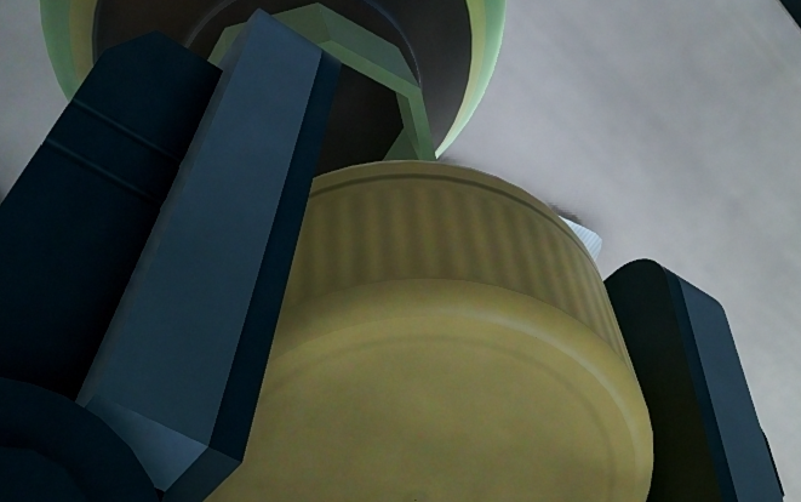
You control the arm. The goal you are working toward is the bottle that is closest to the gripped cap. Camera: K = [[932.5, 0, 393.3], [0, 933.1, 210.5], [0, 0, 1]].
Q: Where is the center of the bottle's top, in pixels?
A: (314, 168)
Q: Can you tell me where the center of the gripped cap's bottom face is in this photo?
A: (399, 341)
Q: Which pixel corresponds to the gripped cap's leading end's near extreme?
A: (354, 158)
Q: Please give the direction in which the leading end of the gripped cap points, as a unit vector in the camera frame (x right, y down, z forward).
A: [-0.06, -0.47, 0.88]
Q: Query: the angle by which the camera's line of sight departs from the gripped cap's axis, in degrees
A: 36
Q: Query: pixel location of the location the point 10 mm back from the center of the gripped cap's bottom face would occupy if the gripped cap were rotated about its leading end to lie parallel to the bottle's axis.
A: (425, 428)
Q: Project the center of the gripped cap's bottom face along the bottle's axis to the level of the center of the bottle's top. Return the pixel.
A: (352, 184)
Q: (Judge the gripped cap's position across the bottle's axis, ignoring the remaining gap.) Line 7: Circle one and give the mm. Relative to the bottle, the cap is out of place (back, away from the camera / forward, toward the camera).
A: Back, away from the camera, 2.9 mm
